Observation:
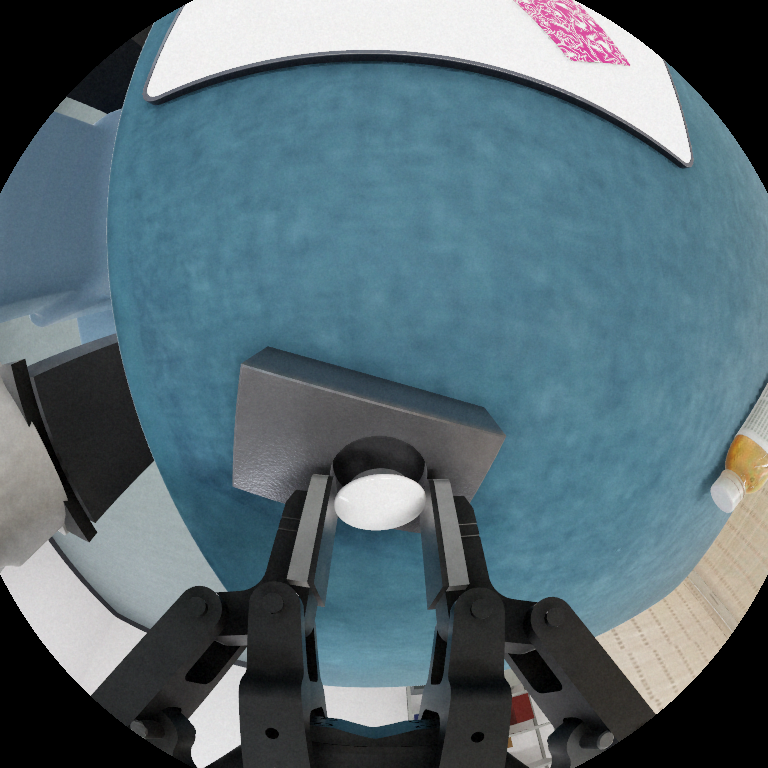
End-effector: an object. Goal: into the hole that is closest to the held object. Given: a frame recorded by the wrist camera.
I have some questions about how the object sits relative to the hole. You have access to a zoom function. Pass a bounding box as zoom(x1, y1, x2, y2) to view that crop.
zoom(290, 390, 470, 570)
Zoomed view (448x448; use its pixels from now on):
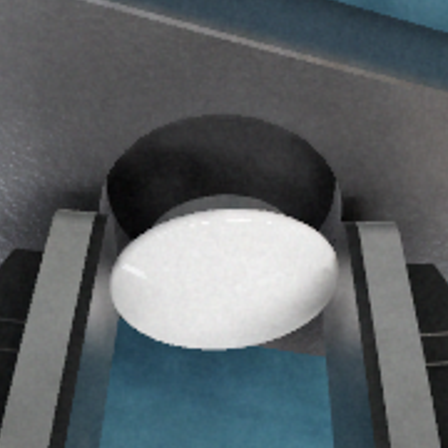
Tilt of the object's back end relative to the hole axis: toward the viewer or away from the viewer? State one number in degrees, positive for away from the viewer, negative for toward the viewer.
+11
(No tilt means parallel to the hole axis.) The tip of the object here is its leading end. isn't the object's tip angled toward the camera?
yes
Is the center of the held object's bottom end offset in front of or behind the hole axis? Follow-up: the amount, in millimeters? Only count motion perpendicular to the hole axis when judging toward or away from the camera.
behind, 1 mm
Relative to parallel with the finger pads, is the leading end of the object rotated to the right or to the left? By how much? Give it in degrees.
left, 6°
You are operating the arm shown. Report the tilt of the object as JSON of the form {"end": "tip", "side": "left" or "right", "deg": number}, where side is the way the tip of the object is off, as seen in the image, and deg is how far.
{"end": "tip", "side": "left", "deg": 4}
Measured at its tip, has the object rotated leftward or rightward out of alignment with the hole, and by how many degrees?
Leftward, 4°
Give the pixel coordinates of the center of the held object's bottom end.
(220, 244)
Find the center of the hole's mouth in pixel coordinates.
(221, 218)
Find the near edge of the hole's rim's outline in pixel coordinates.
(220, 114)
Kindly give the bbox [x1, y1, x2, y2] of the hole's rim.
[100, 114, 340, 303]
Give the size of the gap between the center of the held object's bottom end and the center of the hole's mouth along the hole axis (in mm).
5 mm
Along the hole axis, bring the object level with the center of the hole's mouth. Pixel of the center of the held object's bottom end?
(220, 221)
